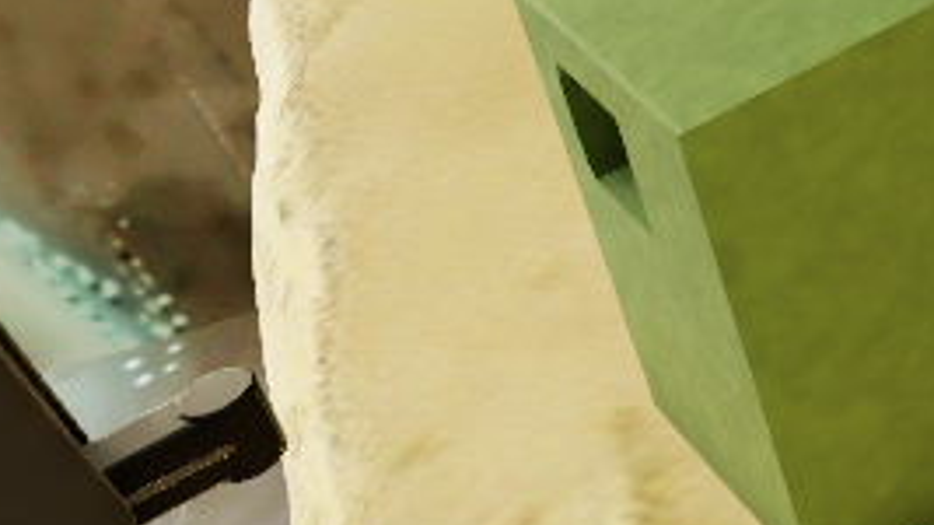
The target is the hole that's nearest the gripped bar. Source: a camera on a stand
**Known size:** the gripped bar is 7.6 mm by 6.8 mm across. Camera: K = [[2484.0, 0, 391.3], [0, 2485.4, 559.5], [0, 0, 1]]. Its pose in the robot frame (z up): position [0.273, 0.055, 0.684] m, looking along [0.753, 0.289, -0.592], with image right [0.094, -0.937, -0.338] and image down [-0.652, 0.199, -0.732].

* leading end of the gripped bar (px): (270, 401)
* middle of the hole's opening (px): (603, 148)
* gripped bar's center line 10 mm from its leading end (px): (159, 461)
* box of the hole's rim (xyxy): [551, 57, 655, 239]
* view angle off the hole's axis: 77°
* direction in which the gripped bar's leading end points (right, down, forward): [0.88, -0.48, 0.07]
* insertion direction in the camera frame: [0.88, -0.47, 0.07]
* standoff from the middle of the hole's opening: 3.2 cm
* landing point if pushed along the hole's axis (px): (621, 219)
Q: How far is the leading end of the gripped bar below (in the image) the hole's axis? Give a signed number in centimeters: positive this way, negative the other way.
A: 0.6
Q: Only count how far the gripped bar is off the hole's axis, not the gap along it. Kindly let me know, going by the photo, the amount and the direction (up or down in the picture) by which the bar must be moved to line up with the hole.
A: Up, 6 mm
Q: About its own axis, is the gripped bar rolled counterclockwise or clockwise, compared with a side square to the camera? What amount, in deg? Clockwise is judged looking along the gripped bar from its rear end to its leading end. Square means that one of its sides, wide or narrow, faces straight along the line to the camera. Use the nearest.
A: clockwise, 27°
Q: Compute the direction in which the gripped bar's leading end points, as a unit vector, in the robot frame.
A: [0.44, -0.90, 0.01]
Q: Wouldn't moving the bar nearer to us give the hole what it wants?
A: Yes
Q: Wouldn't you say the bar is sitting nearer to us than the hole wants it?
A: No
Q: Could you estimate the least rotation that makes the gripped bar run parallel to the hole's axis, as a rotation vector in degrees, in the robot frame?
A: [1, 0, 0]
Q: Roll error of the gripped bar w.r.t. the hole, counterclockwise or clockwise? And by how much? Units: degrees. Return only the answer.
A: counterclockwise, 6°
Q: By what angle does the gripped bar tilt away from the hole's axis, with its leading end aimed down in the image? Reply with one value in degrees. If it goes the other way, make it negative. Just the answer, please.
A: -1
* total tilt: 1°
